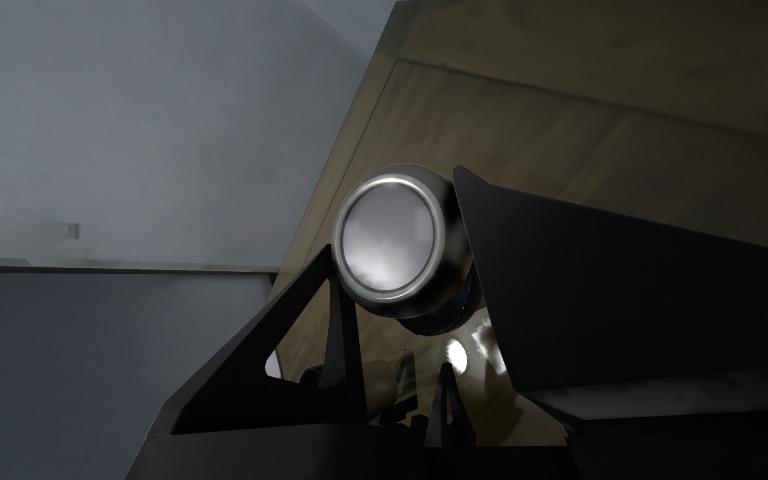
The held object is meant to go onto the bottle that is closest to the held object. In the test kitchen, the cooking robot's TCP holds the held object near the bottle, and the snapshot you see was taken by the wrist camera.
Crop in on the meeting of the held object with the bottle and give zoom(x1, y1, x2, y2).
zoom(280, 100, 560, 380)
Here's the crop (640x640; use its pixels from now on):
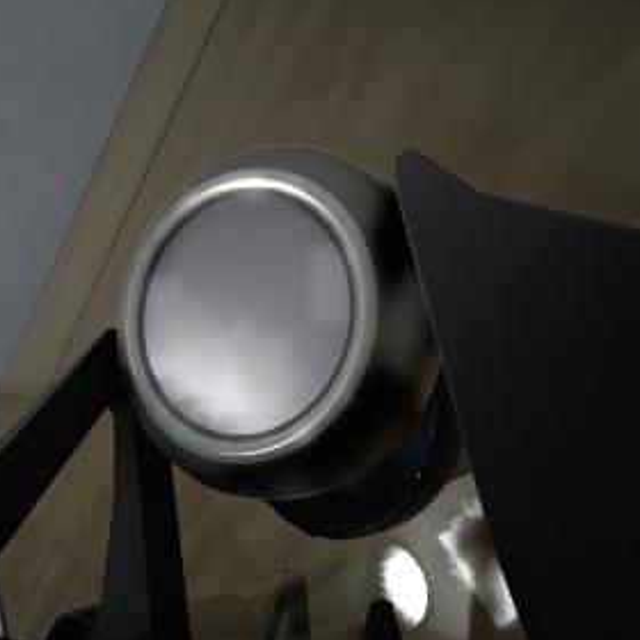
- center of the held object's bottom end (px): (269, 321)
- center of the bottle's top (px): (315, 400)
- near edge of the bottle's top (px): (443, 419)
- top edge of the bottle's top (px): (325, 268)
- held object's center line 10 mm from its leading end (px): (241, 314)
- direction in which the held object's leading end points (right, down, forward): [0.52, 0.12, 0.84]
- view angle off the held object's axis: 29°
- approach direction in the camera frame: [0.72, 0.11, 0.68]
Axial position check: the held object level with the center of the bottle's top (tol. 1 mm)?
no
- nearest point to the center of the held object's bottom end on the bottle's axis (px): (238, 398)
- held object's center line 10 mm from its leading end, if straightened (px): (230, 314)
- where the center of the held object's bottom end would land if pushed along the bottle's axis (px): (344, 333)
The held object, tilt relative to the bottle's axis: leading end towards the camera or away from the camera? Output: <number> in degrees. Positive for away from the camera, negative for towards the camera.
15
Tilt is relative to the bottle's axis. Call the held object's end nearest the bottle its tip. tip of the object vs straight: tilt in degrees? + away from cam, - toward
+15°
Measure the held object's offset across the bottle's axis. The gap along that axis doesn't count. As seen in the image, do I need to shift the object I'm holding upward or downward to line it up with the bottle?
downward
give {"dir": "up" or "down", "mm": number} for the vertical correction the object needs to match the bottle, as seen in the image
{"dir": "down", "mm": 15.2}
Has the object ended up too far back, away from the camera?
No
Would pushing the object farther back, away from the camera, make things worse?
No
